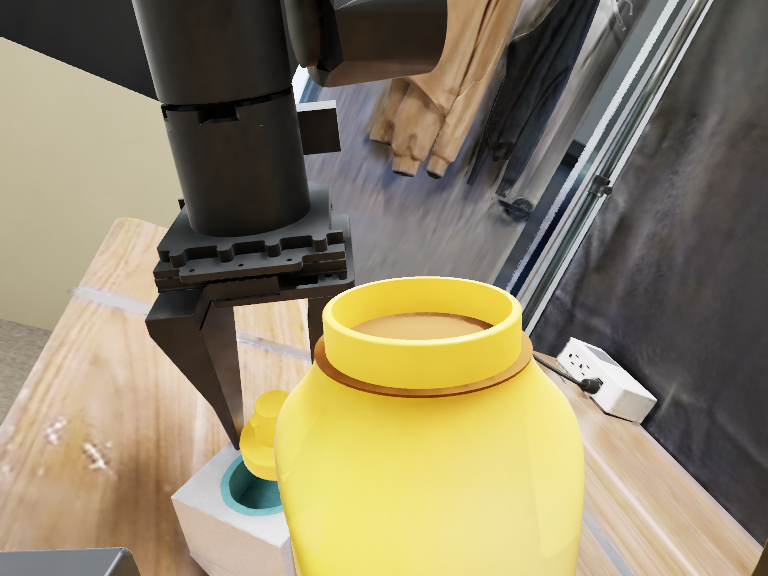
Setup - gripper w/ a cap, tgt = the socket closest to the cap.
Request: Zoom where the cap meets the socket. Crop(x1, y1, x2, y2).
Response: crop(220, 366, 430, 576)
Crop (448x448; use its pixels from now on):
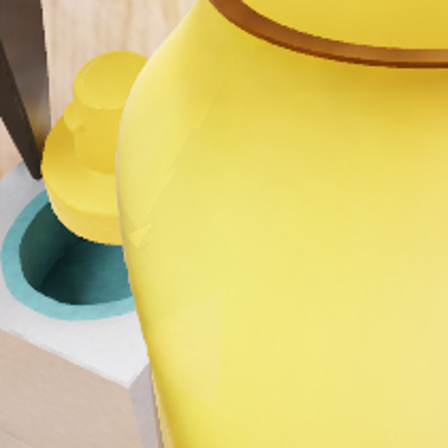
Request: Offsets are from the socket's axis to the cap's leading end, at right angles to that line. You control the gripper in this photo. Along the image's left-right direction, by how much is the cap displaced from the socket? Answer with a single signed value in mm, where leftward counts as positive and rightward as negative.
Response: -9.6 mm
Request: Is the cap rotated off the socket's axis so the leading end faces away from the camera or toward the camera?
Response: away
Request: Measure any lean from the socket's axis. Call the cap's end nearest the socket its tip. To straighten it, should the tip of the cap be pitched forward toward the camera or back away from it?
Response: The tip should be pitched forward toward the camera.
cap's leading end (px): (136, 171)
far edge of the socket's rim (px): (96, 176)
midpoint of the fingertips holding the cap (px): (128, 152)
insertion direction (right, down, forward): [0.08, 0.89, 0.46]
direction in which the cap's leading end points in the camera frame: [0.07, 0.83, 0.56]
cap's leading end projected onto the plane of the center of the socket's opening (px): (149, 230)
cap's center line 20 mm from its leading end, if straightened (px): (122, 104)
